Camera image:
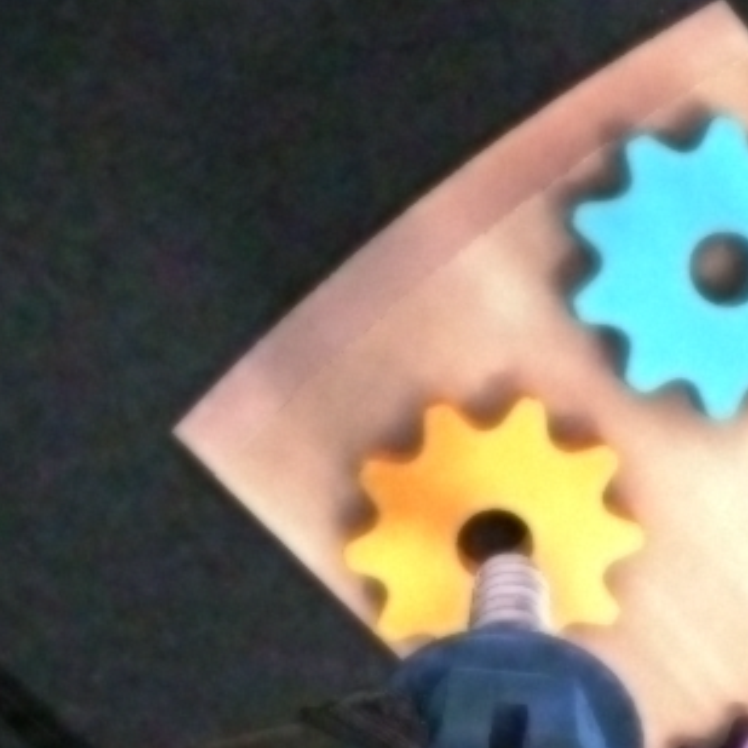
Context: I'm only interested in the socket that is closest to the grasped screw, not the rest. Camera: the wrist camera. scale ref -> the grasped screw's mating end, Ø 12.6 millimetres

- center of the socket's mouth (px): [494, 546]
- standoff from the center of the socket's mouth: 9 mm
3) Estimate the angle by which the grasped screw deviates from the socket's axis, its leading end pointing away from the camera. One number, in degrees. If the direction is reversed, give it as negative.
-4
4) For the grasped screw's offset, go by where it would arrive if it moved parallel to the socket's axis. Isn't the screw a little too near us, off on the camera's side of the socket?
No
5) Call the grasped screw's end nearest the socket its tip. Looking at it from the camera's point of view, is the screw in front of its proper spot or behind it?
behind
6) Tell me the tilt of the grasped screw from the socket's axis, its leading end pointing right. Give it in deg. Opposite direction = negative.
6
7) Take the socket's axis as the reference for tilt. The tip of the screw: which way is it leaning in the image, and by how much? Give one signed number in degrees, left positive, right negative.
-6°
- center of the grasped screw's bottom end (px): [508, 580]
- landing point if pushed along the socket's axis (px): [505, 563]
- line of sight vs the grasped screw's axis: 26 degrees
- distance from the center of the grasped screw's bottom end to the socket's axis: 4 mm
